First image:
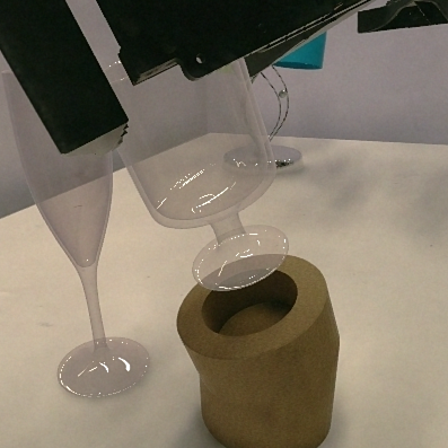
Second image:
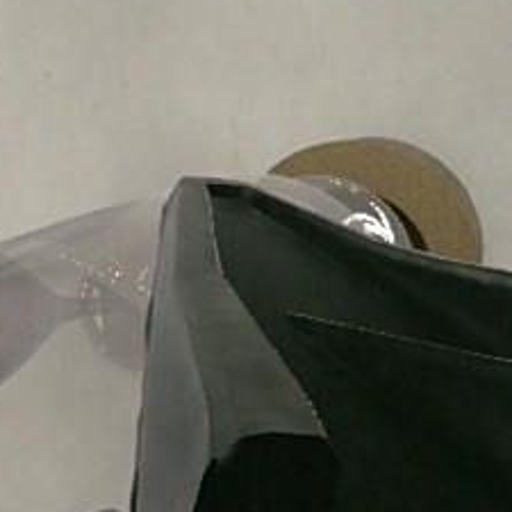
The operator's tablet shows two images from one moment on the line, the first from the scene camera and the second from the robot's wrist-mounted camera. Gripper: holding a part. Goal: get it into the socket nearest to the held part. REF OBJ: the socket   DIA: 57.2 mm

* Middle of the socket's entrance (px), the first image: (248, 300)
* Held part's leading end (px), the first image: (240, 259)
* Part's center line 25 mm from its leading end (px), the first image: (225, 222)
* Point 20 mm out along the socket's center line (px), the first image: (237, 273)
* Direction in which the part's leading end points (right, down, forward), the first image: [0.36, 0.77, 0.53]
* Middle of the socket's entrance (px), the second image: (348, 272)
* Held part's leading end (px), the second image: (323, 267)
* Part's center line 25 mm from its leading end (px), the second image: (294, 292)
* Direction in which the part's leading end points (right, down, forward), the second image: [0.27, -0.30, 0.91]
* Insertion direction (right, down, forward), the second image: [0.25, -0.29, 0.92]
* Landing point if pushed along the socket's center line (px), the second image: (344, 250)
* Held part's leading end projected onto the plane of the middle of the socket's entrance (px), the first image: (252, 291)

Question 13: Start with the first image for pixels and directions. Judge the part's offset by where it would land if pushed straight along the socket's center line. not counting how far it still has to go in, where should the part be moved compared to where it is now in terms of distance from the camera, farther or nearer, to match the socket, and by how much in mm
nearer, 6.6 mm

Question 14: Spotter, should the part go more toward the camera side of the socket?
Yes

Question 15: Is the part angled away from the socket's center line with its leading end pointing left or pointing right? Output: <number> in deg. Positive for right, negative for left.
1

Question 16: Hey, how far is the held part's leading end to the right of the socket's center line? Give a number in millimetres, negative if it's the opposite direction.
4.1
